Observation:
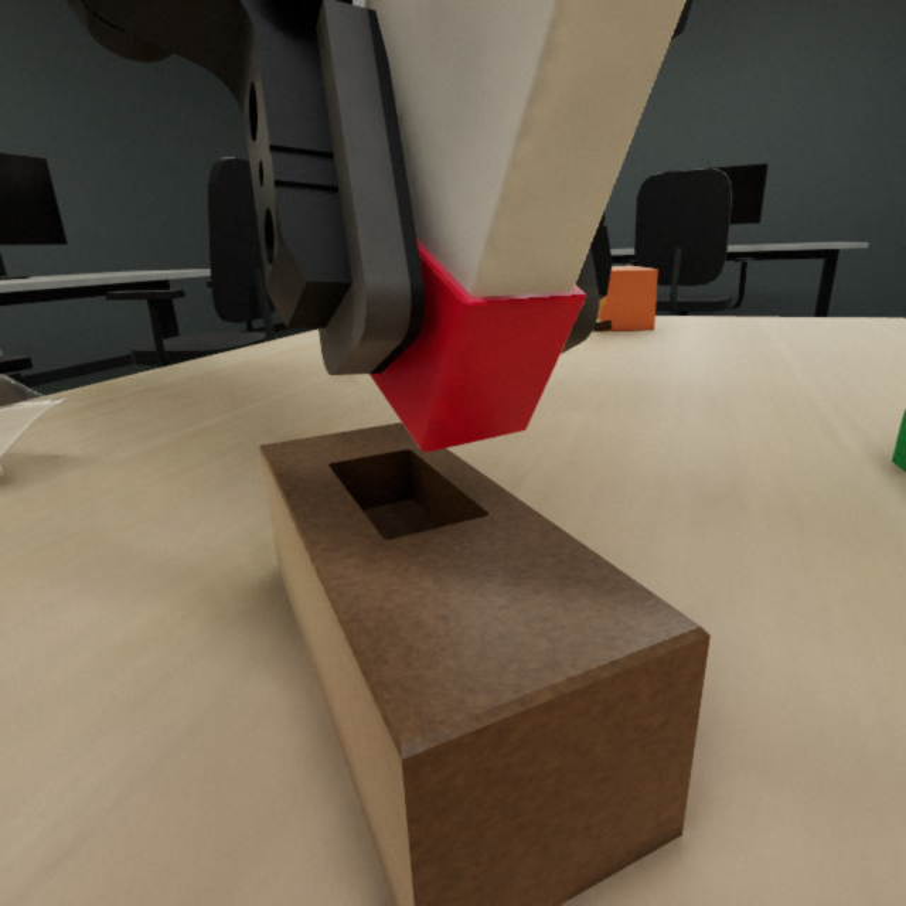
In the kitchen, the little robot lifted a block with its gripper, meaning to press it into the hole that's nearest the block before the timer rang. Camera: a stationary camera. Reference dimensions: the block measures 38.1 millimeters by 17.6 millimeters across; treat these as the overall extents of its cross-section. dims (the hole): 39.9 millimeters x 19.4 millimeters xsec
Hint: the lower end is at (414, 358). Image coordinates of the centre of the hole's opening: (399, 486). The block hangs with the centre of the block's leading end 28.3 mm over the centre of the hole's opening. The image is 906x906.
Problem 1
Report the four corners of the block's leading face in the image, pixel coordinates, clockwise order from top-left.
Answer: (314, 295), (408, 290), (529, 430), (422, 454)
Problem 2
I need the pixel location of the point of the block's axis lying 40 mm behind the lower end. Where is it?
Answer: (490, 52)
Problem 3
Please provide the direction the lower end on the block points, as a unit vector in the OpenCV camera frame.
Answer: [-0.25, 0.71, 0.66]
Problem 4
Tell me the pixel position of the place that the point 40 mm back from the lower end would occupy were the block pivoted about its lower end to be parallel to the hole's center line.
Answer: (396, 50)
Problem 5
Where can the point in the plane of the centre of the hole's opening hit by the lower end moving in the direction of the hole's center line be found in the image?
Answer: (424, 524)
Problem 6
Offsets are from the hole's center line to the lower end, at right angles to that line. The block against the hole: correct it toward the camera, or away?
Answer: away
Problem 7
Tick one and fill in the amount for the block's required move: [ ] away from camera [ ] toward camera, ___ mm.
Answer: Away from camera, 17.4 mm
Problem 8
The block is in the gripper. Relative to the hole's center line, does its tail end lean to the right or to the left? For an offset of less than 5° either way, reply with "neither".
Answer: Right
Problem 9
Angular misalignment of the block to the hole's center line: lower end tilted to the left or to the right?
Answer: Left
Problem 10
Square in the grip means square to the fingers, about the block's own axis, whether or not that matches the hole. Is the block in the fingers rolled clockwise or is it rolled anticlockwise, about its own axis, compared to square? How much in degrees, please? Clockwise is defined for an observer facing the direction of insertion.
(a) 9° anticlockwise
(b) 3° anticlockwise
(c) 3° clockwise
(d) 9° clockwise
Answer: a
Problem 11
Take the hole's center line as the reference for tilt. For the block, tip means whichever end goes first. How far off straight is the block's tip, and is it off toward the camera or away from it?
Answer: 25°, away from the camera
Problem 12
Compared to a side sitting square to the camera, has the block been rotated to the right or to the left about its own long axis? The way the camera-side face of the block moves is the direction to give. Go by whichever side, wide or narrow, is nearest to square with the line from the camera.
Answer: Right
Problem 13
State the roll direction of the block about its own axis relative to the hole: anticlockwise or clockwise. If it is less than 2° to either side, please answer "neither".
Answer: Anticlockwise
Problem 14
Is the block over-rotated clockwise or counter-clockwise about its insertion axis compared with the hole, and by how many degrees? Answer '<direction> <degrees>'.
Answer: counter-clockwise 8
